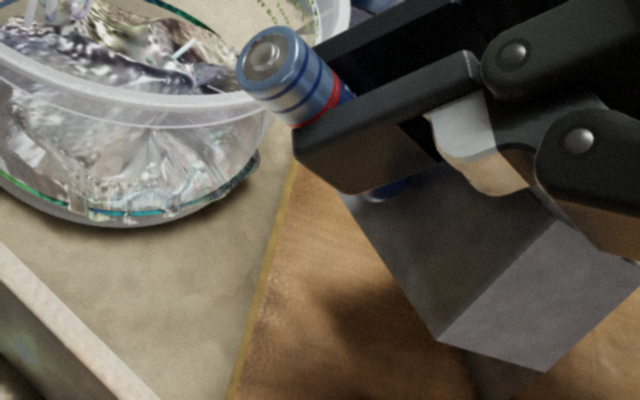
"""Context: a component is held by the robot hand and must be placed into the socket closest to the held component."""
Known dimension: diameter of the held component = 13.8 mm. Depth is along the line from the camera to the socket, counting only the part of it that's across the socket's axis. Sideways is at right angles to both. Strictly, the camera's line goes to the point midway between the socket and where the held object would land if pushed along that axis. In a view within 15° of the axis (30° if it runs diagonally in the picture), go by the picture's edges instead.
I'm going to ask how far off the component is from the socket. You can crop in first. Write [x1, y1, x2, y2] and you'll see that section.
[210, 50, 510, 350]
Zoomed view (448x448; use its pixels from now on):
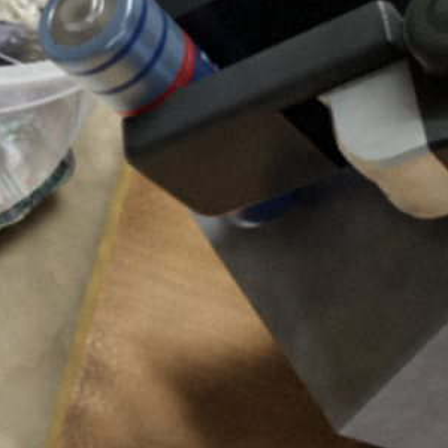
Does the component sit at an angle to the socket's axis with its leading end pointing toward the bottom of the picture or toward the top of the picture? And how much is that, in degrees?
down, 9°
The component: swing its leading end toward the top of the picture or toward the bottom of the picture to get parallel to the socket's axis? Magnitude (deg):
up, 9°
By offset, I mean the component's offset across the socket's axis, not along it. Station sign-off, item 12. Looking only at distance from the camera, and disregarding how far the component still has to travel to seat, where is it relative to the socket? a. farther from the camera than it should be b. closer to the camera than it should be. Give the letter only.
b
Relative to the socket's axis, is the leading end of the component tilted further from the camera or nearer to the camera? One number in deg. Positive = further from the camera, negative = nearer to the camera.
8
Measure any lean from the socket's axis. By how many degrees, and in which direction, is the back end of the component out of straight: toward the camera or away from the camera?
8°, toward the camera
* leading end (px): (265, 182)
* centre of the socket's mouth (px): (257, 181)
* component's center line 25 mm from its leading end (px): (184, 106)
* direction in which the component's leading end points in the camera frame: [0.51, 0.38, 0.77]
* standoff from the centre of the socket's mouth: 2.5 mm
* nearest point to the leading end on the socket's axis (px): (247, 176)
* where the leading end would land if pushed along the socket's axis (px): (275, 188)
